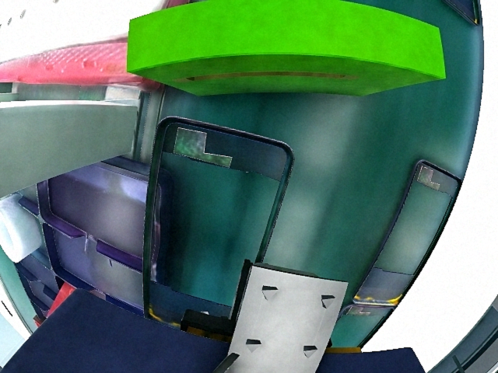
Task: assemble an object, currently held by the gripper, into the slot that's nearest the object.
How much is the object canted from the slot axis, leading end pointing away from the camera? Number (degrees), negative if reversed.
1

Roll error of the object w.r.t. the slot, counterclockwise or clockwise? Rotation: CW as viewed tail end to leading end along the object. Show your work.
Across its leading end, its midline runs from (168, 114) to (289, 143)
Matched to the slot, that would run from (169, 115) to (290, 143)
So it's rolled about 2° clockwise
=> clockwise

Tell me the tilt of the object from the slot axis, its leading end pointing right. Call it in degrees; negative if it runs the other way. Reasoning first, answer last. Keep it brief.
Leading end at (227, 127)
50 mm back along its center line: (208, 213)
If it were straight, that would be at (231, 215)
The difference has a component of 23.1 px left
At about 1.71 px/mm, that's 23.1 / 1.71 = 13.5 mm
Its tail end leans asin(13.5 / 50) = 16° that way, so its leading end points right
=> 16

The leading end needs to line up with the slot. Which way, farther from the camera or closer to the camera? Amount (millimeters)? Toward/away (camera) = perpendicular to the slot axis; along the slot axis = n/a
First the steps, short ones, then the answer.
Leading end at (227, 127), slot at (265, 73)
Gap along the axis ≈ 26.3 mm
Pushed straight in, it lands at (225, 78)
Its miss has a component of 4.0 px farther from the camera
Scale that way ≈ 0.41 px/mm
Offset = 4.0 / 0.41 = 9.8 mm
=> 9.8 mm closer
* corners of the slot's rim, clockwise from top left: (185, 78), (346, 75), (340, 78), (191, 81)
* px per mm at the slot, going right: 2.1
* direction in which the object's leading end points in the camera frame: [0.24, -0.94, -0.24]
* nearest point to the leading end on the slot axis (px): (267, 126)
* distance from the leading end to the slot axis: 22.4 mm
